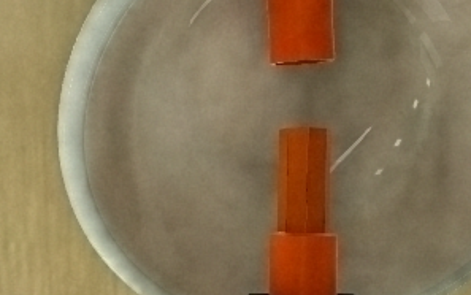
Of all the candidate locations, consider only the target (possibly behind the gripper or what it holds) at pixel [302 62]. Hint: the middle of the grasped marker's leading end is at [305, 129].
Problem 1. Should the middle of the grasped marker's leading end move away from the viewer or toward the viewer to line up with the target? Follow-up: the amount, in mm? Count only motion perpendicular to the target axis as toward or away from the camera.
Hard to tell from this view: probably between 1 mm toward and 26 mm away. I'd look again from closer, or from another side.

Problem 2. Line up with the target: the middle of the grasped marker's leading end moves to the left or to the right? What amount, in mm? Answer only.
0 mm

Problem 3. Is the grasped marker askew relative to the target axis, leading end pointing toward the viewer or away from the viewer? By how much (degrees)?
away, 8 deg

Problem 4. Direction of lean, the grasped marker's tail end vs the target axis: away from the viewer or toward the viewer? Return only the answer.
toward

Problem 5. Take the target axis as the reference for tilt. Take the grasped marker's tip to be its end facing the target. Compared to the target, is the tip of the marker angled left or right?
Right.

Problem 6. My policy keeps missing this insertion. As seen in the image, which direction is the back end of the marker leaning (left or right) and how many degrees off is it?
Left, 4 degrees

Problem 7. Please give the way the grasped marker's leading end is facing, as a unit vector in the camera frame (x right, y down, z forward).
[0.01, -1.00, -0.05]

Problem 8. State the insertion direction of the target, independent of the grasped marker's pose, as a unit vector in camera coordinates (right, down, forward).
[-0.07, -0.98, -0.17]

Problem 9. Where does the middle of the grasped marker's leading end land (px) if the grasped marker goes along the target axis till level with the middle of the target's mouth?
[301, 59]

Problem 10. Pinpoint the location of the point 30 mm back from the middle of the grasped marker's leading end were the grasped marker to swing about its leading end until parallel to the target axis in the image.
[310, 243]
